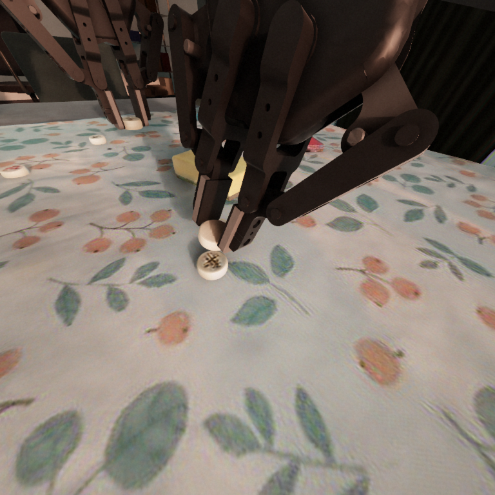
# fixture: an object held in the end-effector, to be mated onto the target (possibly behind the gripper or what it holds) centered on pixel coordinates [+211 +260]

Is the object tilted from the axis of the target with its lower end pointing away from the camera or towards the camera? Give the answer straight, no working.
Away
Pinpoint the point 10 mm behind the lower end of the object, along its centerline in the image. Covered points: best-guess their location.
[215, 230]
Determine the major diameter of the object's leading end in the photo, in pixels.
32 px
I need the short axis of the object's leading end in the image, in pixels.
24 px
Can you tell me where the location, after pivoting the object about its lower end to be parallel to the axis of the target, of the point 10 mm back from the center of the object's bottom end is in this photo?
[213, 229]
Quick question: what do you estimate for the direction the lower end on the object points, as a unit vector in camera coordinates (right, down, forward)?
[-0.23, 0.61, 0.76]
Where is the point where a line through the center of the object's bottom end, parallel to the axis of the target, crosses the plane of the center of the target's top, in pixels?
[215, 250]
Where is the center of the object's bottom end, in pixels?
[214, 239]
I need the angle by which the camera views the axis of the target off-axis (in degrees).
40°
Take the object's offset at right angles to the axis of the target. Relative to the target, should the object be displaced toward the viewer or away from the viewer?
Toward the viewer
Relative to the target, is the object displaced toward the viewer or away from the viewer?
Away from the viewer
